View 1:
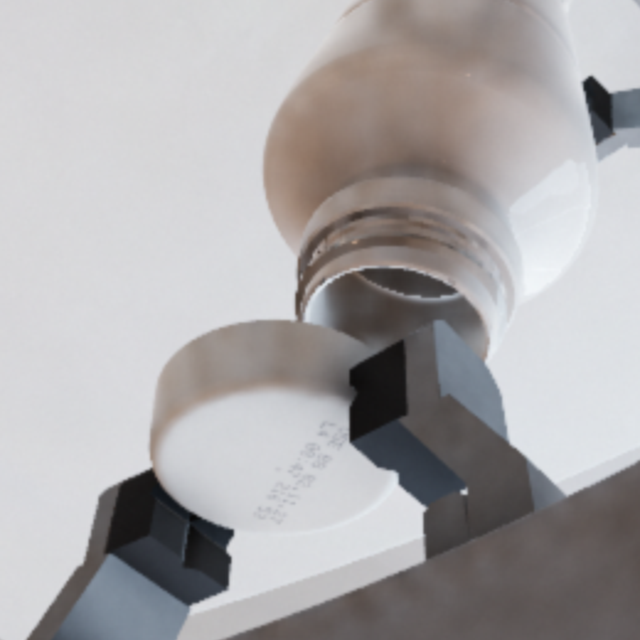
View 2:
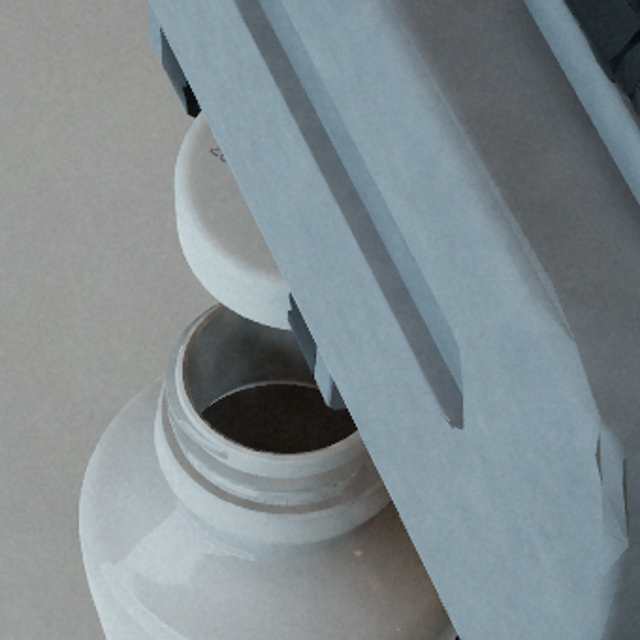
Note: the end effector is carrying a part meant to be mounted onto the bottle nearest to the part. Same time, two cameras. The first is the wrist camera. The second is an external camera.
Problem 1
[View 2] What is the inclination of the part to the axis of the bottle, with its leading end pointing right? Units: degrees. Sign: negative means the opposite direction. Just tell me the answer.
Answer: +1.1
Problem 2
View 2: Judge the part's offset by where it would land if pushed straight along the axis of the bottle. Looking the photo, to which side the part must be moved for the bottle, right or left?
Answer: Left
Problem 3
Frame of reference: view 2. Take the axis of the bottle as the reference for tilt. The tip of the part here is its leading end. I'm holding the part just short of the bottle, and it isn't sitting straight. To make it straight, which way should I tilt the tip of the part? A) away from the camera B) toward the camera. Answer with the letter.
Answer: B
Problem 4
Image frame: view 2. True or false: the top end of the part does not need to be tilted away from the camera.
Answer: False
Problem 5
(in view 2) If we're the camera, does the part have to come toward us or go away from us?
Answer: toward us
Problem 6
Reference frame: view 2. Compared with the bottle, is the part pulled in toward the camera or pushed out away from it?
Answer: Pushed out
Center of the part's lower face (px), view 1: x=278, y=405
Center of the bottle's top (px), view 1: x=396, y=335
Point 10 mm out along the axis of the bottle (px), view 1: x=386, y=379
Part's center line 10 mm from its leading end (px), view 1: x=276, y=454
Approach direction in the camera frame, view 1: [0.19, -0.50, 0.85]
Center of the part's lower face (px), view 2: x=307, y=213
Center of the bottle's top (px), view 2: x=285, y=369
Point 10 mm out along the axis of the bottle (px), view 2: x=287, y=329
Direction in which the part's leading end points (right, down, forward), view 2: [0.10, 0.39, 0.91]
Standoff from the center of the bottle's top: 18.0 mm
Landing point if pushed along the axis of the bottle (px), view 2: x=304, y=288
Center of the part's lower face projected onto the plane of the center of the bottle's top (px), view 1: x=303, y=326
